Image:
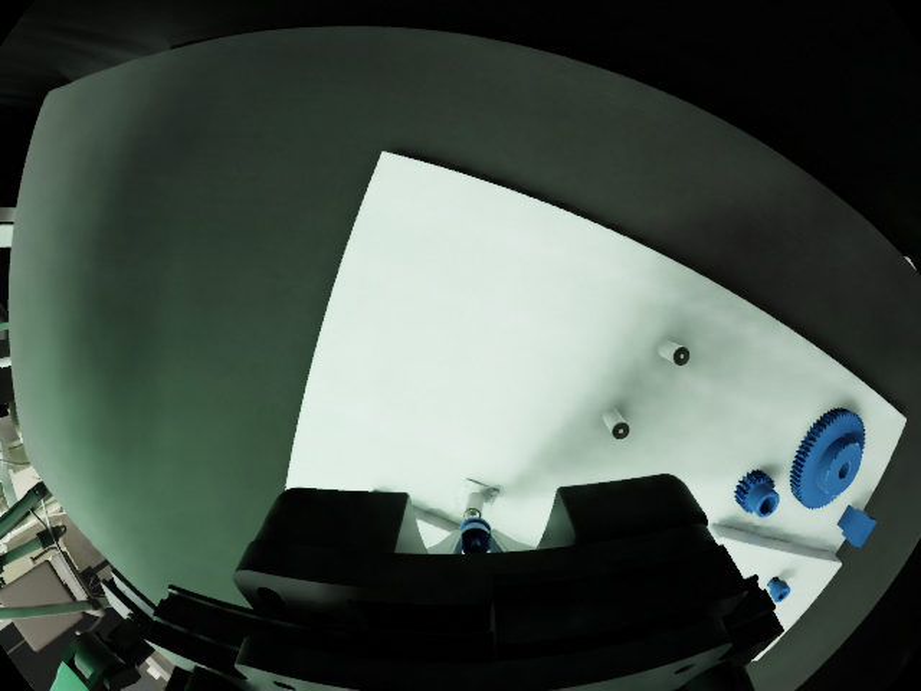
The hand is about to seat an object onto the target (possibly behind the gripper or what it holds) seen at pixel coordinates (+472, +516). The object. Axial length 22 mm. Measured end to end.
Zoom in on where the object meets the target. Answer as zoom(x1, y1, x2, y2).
zoom(390, 470, 540, 620)
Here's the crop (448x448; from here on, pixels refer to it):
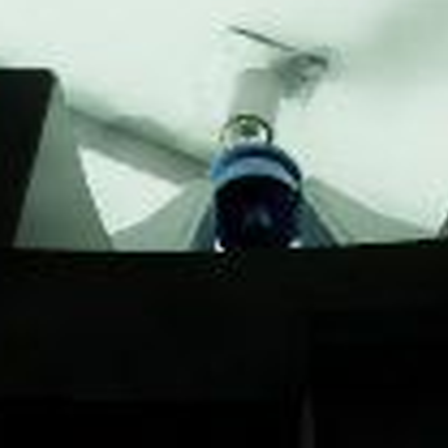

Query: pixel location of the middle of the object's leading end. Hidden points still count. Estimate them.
[255, 184]

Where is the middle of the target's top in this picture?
[246, 138]

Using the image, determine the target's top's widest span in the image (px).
55 px

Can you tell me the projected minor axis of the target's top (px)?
43 px

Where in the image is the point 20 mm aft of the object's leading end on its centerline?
[256, 230]

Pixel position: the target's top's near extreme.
[251, 117]

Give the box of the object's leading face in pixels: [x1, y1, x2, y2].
[206, 140, 303, 226]

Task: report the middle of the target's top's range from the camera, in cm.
17.9 cm

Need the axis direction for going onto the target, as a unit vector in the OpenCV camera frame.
[0.15, -0.16, 0.98]

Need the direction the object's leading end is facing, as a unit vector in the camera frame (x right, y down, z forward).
[0.03, 0.16, 0.99]

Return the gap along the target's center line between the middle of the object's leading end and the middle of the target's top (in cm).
0.66 cm

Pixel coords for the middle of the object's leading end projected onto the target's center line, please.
[241, 163]

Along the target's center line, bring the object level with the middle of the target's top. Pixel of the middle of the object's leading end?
[260, 159]

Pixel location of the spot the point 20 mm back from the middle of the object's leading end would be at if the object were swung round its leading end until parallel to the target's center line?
[238, 268]

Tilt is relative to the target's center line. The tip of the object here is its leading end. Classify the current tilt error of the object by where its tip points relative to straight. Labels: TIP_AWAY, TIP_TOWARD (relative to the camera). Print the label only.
TIP_AWAY

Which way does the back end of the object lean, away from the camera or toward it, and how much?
Toward the camera, 19 degrees.

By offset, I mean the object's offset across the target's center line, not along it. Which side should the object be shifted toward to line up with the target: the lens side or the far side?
the lens side

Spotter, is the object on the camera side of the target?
No

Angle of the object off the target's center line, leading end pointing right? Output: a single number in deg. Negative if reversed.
-4

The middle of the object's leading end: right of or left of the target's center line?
Right

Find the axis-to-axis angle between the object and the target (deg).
20°
